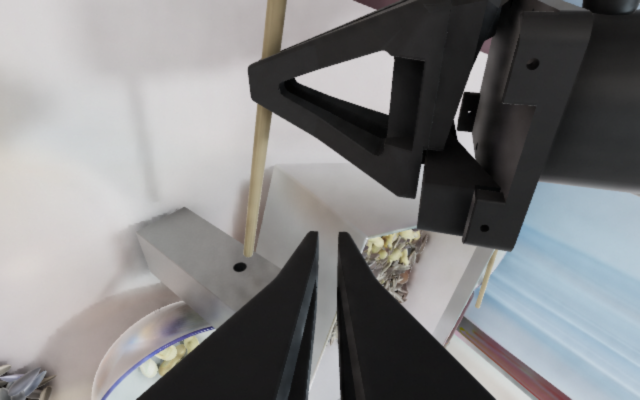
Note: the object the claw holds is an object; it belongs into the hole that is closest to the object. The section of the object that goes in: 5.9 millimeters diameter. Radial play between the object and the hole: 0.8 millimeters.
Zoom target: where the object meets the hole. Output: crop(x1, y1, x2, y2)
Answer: crop(200, 190, 300, 290)
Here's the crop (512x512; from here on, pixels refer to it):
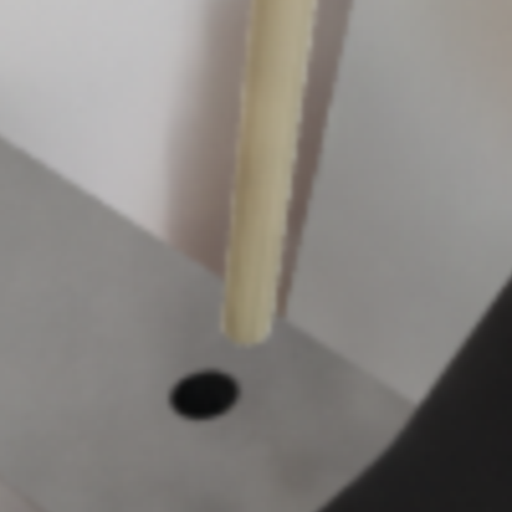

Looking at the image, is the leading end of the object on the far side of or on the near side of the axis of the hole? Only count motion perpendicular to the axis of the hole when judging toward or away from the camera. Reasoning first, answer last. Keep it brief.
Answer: Leading end at [245, 333], hole at [204, 394]
Gap along the axis ≈ 11.6 mm
Pushed straight in, it lands at [256, 405]
Its miss has a component of 20.4 px to the near side
Scale that way ≈ 5.96 px/mm
Offset = 20.4 / 5.96 = 3.4 mm
=> Near side

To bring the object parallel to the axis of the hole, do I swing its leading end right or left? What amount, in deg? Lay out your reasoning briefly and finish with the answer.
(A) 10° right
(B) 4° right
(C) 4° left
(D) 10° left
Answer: Leading end at [245, 333]
30 mm back along its center line: [268, 132]
If it were straight, that would be at [214, 123]
The difference has a component of 51.6 px right
At about 9.69 px/mm, that's 51.6 / 9.69 = 5.3 mm
Its tail end leans asin(5.3 / 30) = 10° that way, so its leading end points left
=> A

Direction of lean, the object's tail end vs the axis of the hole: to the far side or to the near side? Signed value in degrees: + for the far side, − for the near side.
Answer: -4

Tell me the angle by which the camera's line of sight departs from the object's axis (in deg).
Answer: 44
